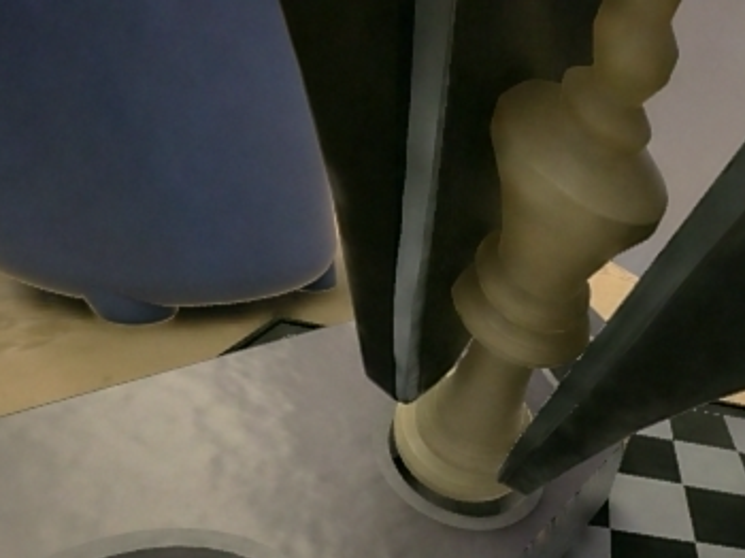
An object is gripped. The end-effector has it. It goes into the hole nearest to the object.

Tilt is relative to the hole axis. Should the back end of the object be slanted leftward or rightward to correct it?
It should be slanted rightward.
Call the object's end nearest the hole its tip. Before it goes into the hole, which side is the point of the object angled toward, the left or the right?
It's angled toward the right.
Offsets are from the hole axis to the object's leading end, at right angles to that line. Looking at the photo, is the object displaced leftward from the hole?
Yes
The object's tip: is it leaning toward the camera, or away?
away
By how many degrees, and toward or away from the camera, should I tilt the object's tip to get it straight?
10 degrees, toward the camera.
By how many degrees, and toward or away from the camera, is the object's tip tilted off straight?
10 degrees, away from the camera.
